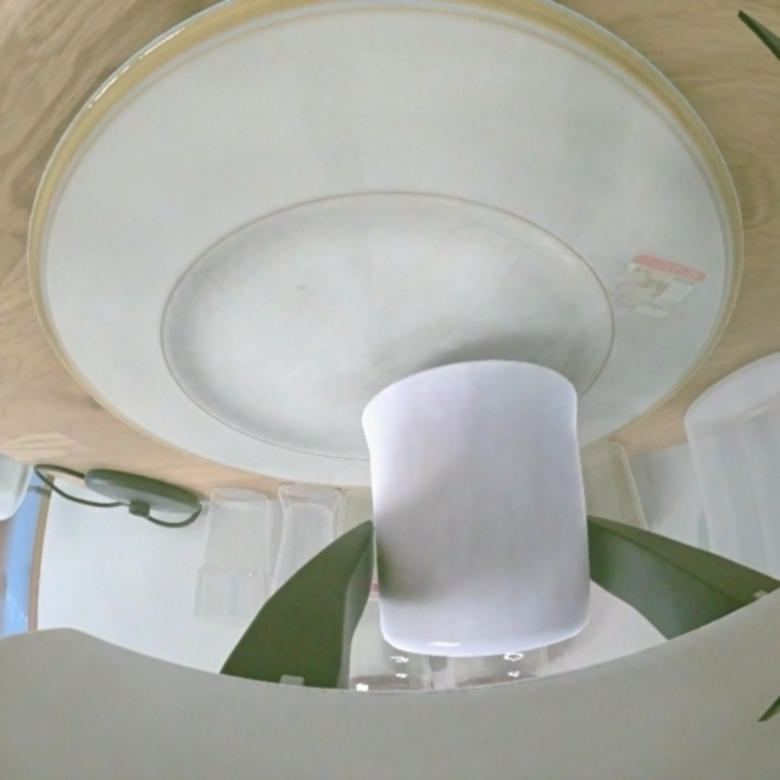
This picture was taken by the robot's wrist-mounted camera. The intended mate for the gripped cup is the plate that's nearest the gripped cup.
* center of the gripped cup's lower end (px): (470, 418)
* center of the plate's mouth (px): (387, 409)
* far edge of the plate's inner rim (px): (411, 486)
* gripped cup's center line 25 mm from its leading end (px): (476, 480)
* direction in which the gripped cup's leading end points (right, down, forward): [-0.01, -0.87, 0.49]
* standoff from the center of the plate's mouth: 2.4 mm
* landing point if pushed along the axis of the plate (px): (469, 413)
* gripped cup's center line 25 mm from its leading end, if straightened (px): (477, 480)

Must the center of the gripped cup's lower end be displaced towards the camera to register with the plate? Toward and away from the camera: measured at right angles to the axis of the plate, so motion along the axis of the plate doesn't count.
yes

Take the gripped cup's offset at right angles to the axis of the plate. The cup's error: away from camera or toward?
Away from the camera.

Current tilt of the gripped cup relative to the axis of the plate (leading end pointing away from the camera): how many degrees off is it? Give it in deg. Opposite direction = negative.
1

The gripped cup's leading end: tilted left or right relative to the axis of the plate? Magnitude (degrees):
1 degree right

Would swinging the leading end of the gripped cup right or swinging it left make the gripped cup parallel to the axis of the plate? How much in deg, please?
1 degree left
